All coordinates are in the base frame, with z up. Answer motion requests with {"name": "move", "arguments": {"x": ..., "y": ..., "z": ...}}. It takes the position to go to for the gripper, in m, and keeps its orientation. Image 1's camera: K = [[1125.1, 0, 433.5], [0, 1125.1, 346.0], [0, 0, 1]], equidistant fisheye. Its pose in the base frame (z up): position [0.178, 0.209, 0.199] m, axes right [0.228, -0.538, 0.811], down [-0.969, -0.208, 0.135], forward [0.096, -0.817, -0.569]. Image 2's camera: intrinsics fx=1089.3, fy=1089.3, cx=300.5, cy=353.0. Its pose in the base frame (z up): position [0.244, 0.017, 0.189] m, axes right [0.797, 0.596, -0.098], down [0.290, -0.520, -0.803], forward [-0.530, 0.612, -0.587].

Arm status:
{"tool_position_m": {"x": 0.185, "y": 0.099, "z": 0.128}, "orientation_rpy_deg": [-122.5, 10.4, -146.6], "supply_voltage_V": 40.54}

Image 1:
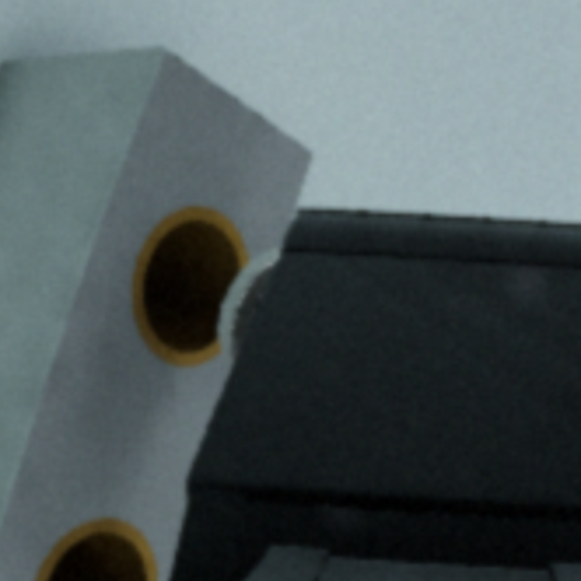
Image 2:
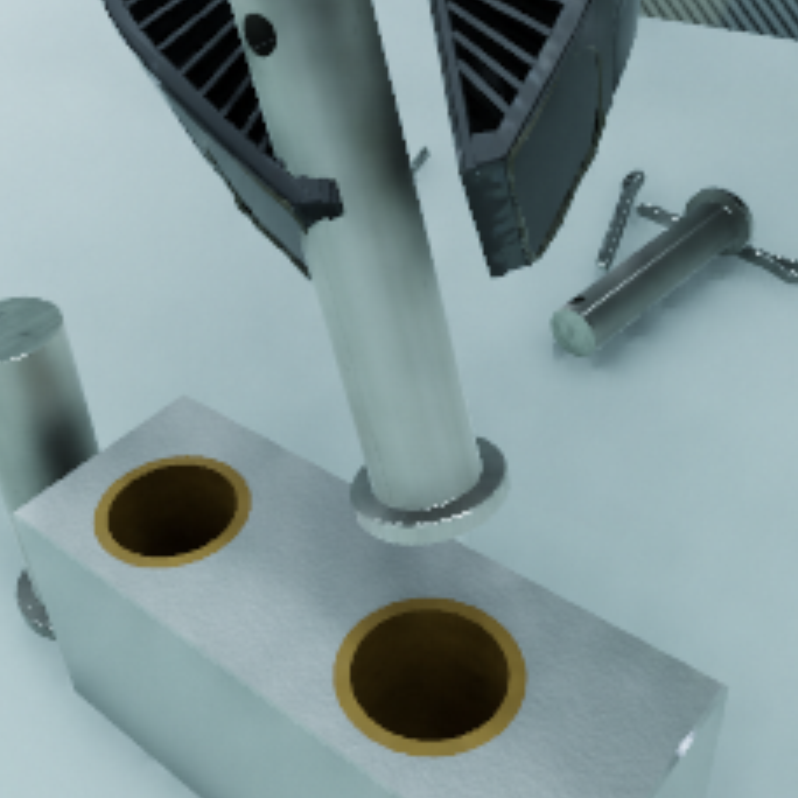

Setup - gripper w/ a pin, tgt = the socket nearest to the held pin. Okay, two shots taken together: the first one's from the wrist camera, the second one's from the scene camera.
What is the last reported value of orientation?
[-122.5, 10.4, -146.6]

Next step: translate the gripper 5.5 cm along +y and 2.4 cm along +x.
{"name": "move", "arguments": {"x": 0.209, "y": 0.154, "z": 0.128}}

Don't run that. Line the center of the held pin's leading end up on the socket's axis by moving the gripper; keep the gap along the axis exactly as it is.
{"name": "move", "arguments": {"x": 0.188, "y": 0.092, "z": 0.128}}
